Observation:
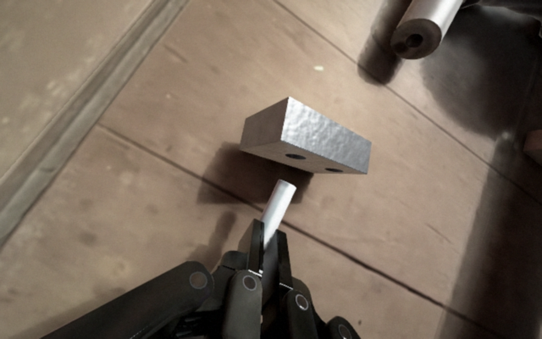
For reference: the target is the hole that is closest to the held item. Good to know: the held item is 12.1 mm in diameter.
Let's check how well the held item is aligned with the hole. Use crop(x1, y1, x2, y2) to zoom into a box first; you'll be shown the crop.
crop(180, 130, 340, 290)
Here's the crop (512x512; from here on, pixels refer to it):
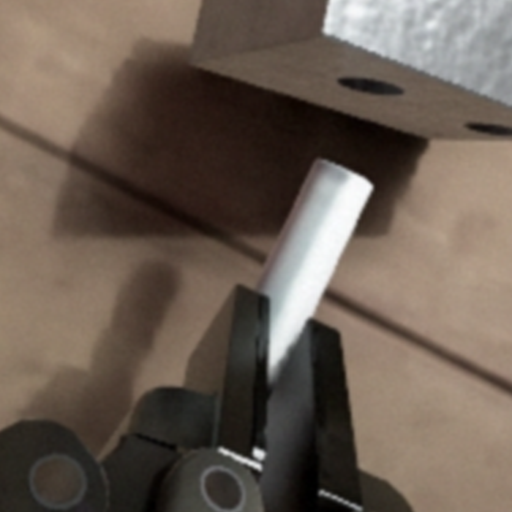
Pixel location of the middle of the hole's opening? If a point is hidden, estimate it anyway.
(370, 86)
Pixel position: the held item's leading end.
(344, 171)
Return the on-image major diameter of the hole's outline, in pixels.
68 px
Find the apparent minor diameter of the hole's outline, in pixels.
14 px
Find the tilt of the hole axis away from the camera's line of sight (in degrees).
78 degrees
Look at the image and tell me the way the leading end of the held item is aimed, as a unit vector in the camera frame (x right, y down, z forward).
[0.44, -0.89, 0.11]
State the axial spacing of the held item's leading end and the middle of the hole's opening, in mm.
18.5 mm
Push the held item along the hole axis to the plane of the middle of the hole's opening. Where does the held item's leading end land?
(362, 80)
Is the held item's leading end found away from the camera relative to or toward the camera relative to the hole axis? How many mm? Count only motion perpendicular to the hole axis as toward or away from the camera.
Unclear from this view: somewhere between 12.0 mm toward and 0.0 mm. I'd look again from closer, or from another side.
